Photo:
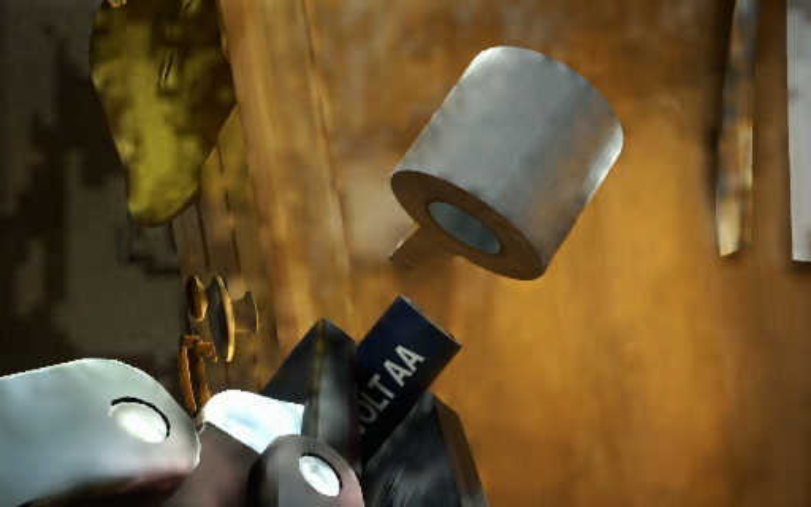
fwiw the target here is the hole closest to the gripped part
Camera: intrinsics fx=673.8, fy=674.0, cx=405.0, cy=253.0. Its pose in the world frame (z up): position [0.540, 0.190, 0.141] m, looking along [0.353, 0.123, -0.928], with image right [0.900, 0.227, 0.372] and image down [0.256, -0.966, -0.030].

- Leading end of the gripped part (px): (432, 318)
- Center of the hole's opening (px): (464, 228)
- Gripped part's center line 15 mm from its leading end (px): (376, 386)
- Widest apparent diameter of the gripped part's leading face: 83 px
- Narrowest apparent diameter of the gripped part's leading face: 6 px
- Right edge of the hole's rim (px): (498, 251)
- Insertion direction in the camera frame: [0.55, -0.80, 0.25]
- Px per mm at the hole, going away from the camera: 1.7
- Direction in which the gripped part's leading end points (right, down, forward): [0.63, -0.77, -0.02]
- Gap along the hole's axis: 18.6 mm
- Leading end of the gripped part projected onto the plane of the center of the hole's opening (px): (488, 232)

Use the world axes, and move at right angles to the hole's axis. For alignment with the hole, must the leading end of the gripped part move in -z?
Yes

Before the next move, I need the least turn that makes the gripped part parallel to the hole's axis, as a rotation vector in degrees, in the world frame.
[-15, 6, 0]

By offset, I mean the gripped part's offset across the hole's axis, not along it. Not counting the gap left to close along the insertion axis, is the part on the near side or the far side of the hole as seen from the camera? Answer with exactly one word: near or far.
near

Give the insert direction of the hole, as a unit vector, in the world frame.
[0.38, 0.93, 0.00]

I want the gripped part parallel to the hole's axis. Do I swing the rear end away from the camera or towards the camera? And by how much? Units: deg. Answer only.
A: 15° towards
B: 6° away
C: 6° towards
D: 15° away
A

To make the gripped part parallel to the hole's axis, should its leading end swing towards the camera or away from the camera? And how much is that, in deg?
Away, 15°

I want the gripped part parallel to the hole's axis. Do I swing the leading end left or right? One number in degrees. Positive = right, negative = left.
-6

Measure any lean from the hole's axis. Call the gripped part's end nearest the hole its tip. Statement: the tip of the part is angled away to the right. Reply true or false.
true

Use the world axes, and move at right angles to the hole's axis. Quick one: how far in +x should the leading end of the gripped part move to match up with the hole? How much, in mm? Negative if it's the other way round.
-1.9
